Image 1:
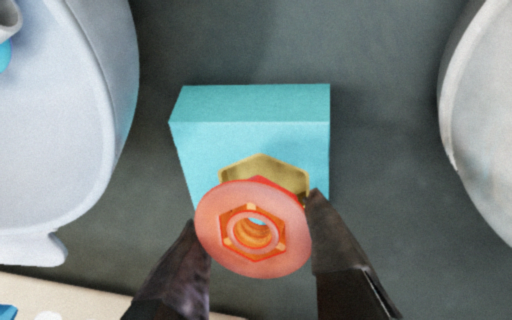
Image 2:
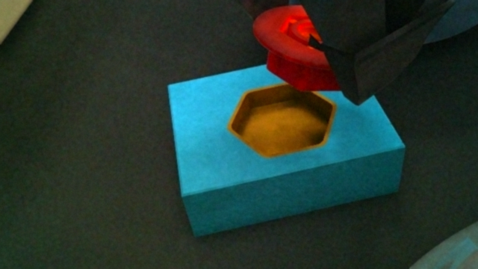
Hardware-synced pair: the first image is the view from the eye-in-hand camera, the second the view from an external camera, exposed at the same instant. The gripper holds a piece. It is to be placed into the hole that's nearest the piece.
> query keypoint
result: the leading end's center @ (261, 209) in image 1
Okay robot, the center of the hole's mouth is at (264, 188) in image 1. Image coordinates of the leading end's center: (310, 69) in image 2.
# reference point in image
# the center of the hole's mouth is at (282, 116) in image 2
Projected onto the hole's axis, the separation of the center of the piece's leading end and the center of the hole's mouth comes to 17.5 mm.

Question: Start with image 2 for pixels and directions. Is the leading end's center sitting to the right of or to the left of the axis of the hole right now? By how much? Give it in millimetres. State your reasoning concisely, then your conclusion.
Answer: Leading end at (310, 69), hole at (282, 116)
Gap along the axis ≈ 17.5 mm
Pushed straight in, it lands at (311, 113)
Its miss has a component of 29.8 px to the right
Scale that way ≈ 3.16 px/mm
Offset = 29.8 / 3.16 = 9.4 mm
So: 9.4 mm right
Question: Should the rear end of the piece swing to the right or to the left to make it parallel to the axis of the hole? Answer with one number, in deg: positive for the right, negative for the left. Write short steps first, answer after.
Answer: Leading end at (310, 69)
10 mm back along its center line: (317, 38)
If it were straight, that would be at (310, 40)
The difference has a component of 8.0 px to the right
At about 3.62 px/mm, that's 8.0 / 3.62 = 2.2 mm
Its rear end leans asin(2.2 / 10) = 13° that way, so its leading end points to the left
So: -13
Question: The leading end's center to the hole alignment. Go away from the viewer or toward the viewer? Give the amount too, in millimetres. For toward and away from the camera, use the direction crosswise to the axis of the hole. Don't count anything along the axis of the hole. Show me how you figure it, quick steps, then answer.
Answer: Image 2: leading end at (310, 69), hole at (282, 116)
Image 1: leading end at (261, 209), hole at (264, 188)
Let g be the gap along the axis, d the offset away from image 2's camera, and s the offset to the right in image 2
s ≈ 9.4 mm
In image 2 it looks 13.0 mm out along the axis: 0.73 g + 0.68 d - 0.03 s = 13.0
In image 1 it looks -0.1 mm across the axis (right is positive): -1.0 d + 0.05 s = -0.1
Solving: g = 17.7 mm, d = 0.6 mm
So: 0.6 mm toward
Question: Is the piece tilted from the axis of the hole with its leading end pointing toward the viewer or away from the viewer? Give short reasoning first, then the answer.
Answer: Leading end at (310, 69)
10 mm back along its center line: (317, 38)
If it were straight, that would be at (310, 40)
The difference has a component of 2.8 px away from the viewer
At about 2.05 px/mm, that's 2.8 / 2.05 = 1.4 mm
Its rear end leans asin(1.4 / 10) = 8° that way, so its leading end points toward the viewer
So: Toward
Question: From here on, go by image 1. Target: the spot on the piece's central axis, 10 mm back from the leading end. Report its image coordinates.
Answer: (253, 229)
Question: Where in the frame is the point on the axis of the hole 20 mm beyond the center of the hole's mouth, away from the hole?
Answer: (258, 233)
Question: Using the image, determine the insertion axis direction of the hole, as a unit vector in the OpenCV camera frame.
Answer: [0.12, -0.70, 0.71]
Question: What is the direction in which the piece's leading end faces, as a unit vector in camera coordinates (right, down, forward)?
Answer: [0.22, -0.50, 0.84]
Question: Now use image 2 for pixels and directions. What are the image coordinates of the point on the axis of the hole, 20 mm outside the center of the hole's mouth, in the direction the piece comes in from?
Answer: (278, 66)
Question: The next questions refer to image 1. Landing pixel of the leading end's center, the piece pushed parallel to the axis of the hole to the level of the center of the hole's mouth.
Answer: (266, 171)
